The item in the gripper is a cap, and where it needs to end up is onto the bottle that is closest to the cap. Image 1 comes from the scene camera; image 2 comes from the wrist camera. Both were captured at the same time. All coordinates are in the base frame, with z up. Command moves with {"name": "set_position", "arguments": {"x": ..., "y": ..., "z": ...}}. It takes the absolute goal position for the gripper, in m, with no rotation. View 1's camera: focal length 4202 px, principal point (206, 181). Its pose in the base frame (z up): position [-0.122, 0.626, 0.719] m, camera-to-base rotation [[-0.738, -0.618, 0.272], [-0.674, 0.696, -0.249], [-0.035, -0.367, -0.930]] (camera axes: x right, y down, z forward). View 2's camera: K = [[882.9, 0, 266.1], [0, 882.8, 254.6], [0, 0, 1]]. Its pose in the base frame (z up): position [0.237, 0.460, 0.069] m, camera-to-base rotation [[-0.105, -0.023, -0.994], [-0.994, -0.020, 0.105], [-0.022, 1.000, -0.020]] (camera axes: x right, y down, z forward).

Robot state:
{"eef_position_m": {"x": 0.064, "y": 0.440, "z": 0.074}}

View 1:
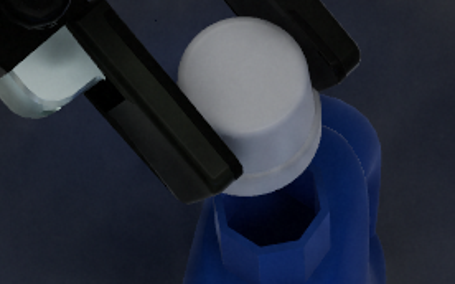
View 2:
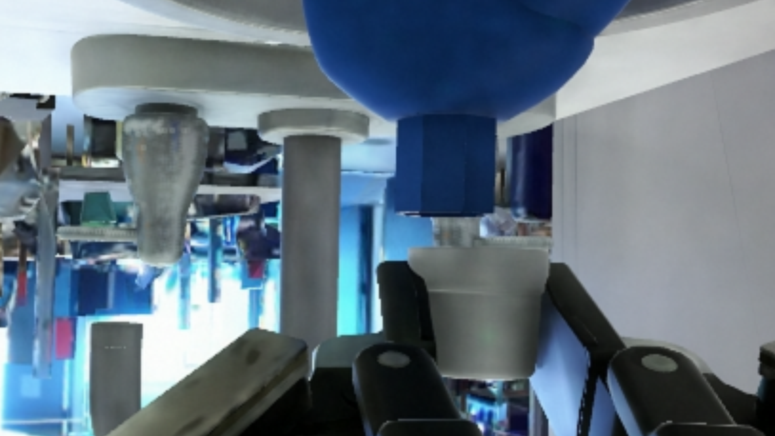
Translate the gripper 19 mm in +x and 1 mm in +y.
{"name": "set_position", "arguments": {"x": 0.083, "y": 0.441, "z": 0.074}}
